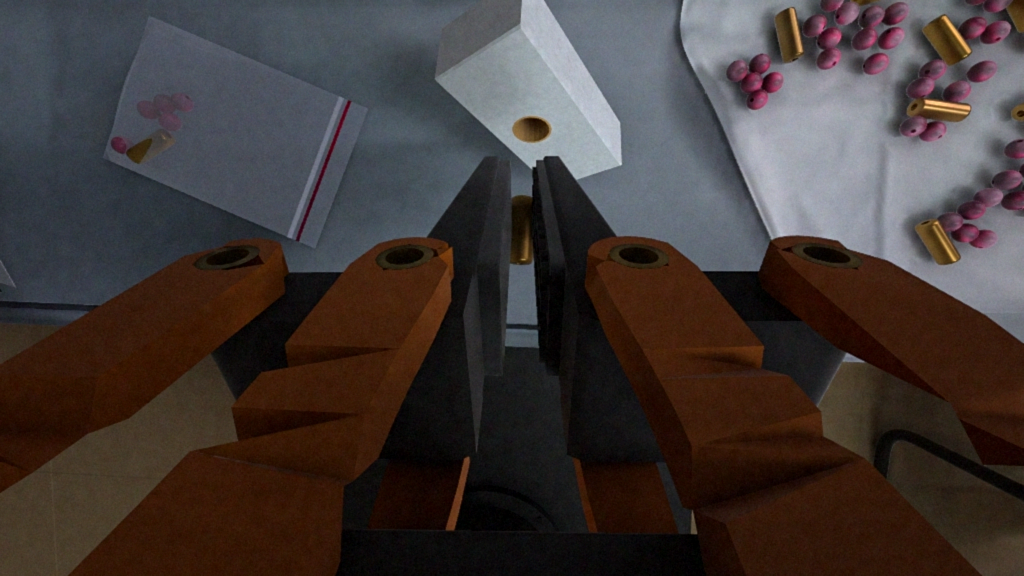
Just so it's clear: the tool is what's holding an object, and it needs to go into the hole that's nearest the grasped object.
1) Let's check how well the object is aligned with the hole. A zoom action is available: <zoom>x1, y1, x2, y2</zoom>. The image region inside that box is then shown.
<zoom>370, 30, 660, 320</zoom>
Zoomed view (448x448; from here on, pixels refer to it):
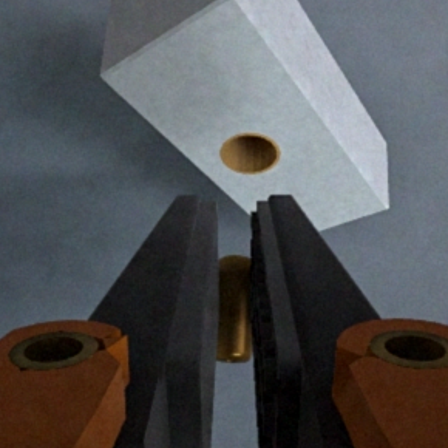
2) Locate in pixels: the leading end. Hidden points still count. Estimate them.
(236, 259)
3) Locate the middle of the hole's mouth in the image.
(250, 154)
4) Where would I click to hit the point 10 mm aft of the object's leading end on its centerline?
(234, 311)
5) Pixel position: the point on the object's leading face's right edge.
(255, 259)
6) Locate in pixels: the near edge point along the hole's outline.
(251, 134)
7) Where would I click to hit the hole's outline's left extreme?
(222, 153)
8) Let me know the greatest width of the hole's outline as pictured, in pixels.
54
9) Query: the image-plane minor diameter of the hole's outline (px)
37
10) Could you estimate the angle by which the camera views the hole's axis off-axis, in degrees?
50
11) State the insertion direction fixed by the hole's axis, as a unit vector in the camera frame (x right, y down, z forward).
[0.05, -0.95, 0.30]
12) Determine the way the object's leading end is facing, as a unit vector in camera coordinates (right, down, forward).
[0.04, -1.00, 0.06]
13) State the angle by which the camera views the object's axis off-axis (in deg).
73
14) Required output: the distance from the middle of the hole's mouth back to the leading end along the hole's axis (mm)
26
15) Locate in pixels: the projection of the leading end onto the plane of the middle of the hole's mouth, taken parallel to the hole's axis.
(242, 144)
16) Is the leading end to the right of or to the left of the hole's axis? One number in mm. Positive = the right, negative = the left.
-2
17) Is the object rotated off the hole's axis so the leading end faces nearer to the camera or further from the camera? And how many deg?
14° nearer
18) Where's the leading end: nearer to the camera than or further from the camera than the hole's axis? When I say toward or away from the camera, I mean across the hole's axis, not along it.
Nearer
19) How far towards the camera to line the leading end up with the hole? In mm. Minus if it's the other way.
-3
